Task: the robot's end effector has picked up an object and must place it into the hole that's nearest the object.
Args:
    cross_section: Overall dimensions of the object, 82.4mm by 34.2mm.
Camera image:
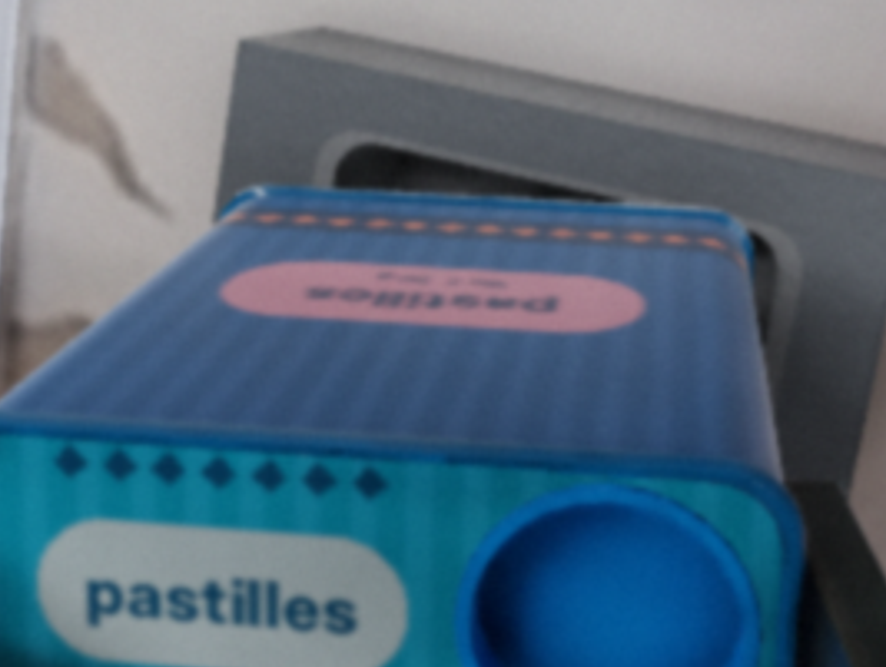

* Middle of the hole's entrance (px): (538, 280)
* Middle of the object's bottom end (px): (482, 302)
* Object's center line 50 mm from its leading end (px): (427, 431)
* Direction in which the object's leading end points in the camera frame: [0.08, -0.16, 0.98]
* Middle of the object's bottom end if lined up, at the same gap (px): (471, 339)
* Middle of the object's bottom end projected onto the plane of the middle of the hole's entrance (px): (548, 248)
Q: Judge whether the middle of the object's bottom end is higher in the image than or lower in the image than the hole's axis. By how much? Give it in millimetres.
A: Higher, 6.0 mm
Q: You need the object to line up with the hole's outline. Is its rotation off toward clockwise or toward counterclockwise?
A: It's off toward counterclockwise.
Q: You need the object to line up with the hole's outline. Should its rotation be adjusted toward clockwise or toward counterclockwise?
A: It should be adjusted toward clockwise.
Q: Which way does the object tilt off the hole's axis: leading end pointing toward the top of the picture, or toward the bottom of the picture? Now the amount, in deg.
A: Up, 3.5 deg
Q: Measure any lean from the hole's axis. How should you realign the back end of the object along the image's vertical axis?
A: Tilt it up
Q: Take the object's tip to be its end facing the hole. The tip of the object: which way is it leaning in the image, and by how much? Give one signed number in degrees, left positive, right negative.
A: 9.6°
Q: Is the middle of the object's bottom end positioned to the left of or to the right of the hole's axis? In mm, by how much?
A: Right, 1.9 mm
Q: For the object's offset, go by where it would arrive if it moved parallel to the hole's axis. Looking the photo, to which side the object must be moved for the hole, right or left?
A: Left
